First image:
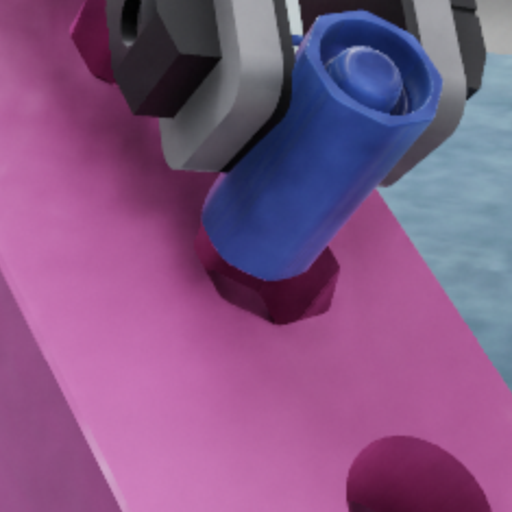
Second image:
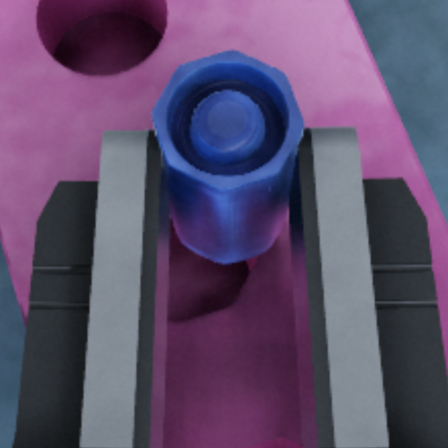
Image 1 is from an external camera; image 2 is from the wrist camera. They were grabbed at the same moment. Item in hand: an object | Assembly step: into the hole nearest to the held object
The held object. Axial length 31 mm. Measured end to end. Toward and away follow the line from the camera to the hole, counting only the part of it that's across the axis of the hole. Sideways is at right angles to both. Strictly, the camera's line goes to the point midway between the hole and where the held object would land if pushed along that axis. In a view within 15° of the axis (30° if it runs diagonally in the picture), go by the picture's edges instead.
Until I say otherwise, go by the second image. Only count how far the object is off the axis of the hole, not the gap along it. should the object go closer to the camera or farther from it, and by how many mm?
closer to the camera, 2.6 mm
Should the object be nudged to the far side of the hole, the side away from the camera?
No
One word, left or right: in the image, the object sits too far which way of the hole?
right
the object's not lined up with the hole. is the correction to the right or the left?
to the left
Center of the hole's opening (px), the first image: (268, 257)
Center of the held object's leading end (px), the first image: (258, 228)
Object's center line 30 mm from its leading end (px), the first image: (371, 72)
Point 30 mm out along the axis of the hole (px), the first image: (370, 113)
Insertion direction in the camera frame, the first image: [-0.32, 0.58, 0.75]
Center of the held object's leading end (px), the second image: (227, 206)
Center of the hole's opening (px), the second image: (182, 247)
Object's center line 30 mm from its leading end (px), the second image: (227, 121)
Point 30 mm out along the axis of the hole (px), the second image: (176, 176)
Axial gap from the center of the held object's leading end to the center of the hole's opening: 9.8 mm
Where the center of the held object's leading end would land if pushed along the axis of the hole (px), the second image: (227, 228)
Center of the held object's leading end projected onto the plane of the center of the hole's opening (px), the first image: (229, 272)
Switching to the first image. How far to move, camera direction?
6.0 mm away from the camera.
